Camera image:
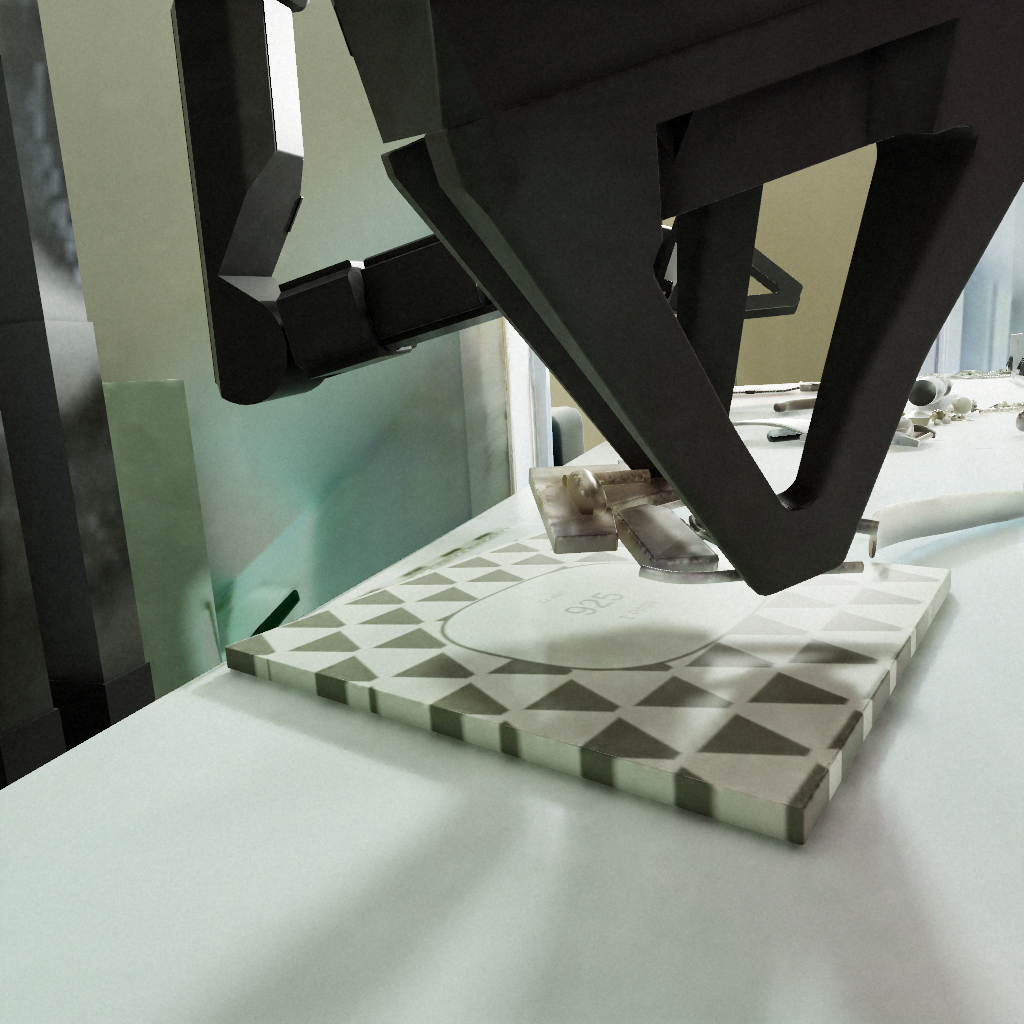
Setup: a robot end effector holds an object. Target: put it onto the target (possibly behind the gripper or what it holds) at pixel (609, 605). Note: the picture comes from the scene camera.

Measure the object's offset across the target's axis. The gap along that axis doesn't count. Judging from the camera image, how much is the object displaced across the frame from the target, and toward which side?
12 mm toward the right
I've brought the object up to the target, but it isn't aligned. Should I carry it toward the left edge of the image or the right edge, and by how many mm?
The left edge, 12 mm
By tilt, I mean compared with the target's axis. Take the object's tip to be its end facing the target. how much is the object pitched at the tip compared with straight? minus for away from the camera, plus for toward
-12°
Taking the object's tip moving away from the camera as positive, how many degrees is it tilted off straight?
12°
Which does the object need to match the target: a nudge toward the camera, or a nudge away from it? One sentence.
It needs a nudge toward the camera.
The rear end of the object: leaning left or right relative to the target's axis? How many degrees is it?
Right, 7°
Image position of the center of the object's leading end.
[672, 523]
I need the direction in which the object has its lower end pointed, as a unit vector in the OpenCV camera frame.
[-0.02, 0.92, 0.40]
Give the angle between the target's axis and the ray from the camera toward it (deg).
72°
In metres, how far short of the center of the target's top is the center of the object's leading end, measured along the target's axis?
0.013 m
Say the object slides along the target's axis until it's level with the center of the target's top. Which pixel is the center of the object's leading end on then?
[674, 593]
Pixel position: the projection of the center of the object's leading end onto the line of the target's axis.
[606, 533]
